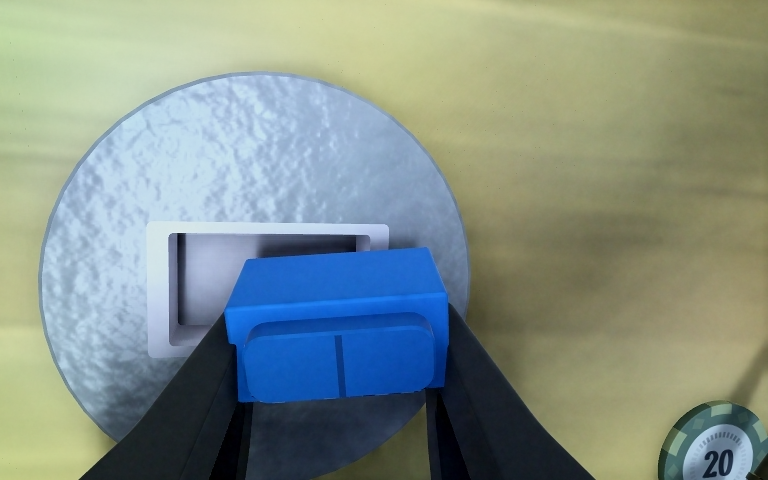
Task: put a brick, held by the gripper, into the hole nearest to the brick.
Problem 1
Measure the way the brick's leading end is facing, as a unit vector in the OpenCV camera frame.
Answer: [-0.07, -0.33, 0.94]
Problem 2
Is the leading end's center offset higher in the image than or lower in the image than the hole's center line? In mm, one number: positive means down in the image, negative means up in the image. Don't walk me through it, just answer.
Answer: -0.6
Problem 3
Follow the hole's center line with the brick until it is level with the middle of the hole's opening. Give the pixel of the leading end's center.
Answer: [332, 283]
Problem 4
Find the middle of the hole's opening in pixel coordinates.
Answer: [272, 289]
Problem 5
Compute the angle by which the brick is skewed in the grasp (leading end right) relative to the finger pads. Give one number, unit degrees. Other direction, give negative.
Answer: 0.1
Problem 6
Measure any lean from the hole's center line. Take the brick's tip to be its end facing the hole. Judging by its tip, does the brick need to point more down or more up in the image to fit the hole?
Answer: down
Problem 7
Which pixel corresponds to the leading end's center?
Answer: [341, 294]
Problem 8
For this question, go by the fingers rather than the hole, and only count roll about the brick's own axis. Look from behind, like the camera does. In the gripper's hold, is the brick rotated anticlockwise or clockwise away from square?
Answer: It's rotated anticlockwise by 5.4 degrees.
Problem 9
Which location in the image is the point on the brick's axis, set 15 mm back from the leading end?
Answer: [340, 335]
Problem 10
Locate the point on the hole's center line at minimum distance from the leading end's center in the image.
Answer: [275, 301]
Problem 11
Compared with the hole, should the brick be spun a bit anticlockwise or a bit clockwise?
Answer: clockwise
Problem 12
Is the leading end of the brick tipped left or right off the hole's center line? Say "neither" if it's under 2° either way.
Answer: right
